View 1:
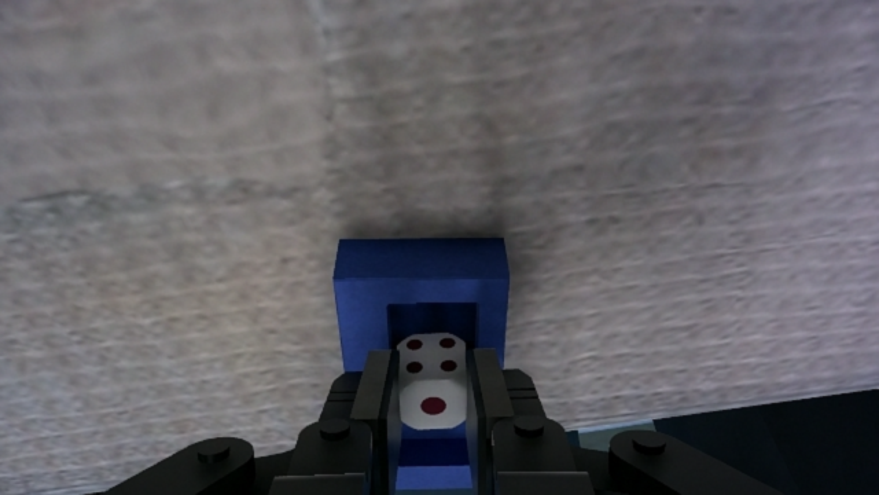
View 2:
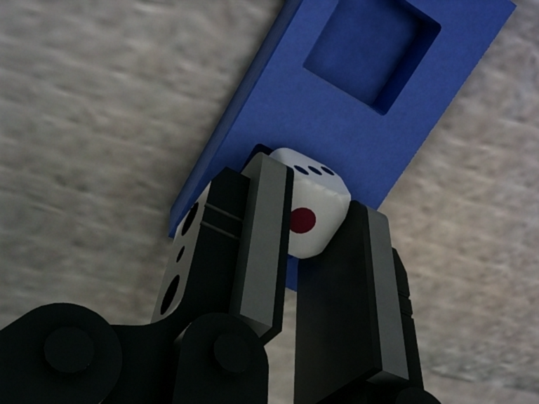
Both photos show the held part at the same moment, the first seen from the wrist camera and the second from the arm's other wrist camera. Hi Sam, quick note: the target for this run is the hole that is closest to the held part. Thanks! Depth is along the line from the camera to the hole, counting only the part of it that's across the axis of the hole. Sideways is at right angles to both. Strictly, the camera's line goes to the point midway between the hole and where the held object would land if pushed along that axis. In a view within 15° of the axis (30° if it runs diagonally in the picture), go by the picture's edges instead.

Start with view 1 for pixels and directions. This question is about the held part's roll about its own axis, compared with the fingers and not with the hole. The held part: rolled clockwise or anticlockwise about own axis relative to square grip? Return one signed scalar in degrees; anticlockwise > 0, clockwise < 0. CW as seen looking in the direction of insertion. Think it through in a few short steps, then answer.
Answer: Across its leading end, its midline runs from (399, 358) to (464, 355)
Square in the fingers, that would run from (399, 358) to (464, 356)
So it's rolled about 2° anticlockwise
=> 2

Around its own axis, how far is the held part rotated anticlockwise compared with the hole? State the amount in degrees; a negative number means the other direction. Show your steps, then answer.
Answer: Across its leading end, its midline runs from (399, 358) to (464, 355)
Matched to the hole, that would run from (399, 357) to (464, 356)
So it's rolled about 2° anticlockwise
=> 2

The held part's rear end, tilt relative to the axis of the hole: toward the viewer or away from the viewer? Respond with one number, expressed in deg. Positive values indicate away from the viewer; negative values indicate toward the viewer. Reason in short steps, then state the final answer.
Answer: If it were straight, the held part would be seen about 45° from end-on
It's seen about 42° from end-on
Its rear end leans 45 - 42 = 3° toward the viewer, so its leading end points away from the viewer
=> -3

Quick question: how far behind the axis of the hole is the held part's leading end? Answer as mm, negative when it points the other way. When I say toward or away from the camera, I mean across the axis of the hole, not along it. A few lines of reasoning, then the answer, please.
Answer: View 1: leading end at (432, 357), hole at (433, 337)
View 2: leading end at (290, 186), hole at (275, 204)
Let g be the gap along the axis, d the offset away from view 1's camera, and s the offset to the right in view 1
s ≈ -0.4 mm
In view 1 it looks 4.9 mm out along the axis: 0.69 g + 0.72 d = 4.9
In view 2 it looks -2.6 mm out along the axis: 0.43 g - 0.6 d - 0.68 s = -2.6
Solving: g = 1.2 mm, d = 5.7 mm
=> 5.7

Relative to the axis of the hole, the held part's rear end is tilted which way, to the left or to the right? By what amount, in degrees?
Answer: 0°

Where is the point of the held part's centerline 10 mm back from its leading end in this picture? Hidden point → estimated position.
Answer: (432, 386)

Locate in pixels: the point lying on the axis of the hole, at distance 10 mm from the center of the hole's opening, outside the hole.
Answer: (434, 367)

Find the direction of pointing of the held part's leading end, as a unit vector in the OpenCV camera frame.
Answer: [-0.03, -0.55, 0.83]

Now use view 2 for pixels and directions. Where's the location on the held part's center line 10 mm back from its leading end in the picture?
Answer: (296, 206)

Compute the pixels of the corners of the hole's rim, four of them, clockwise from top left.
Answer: (257, 141), (340, 184), (290, 260), (209, 223)

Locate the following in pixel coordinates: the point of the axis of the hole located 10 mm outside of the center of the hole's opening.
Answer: (282, 223)

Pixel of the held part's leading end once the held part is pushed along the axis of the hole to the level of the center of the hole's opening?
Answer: (289, 184)

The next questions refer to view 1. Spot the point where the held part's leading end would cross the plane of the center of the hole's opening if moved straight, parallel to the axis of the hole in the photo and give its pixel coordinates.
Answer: (432, 353)

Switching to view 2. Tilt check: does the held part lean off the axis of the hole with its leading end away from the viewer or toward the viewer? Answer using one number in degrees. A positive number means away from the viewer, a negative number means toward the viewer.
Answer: -2

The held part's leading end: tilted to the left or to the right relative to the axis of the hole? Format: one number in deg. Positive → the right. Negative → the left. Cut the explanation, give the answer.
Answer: 3

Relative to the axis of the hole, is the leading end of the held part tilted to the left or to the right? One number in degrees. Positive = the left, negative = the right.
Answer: -3

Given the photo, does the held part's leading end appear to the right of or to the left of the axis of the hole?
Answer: right

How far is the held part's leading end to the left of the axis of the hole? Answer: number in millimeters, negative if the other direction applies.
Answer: -4.6
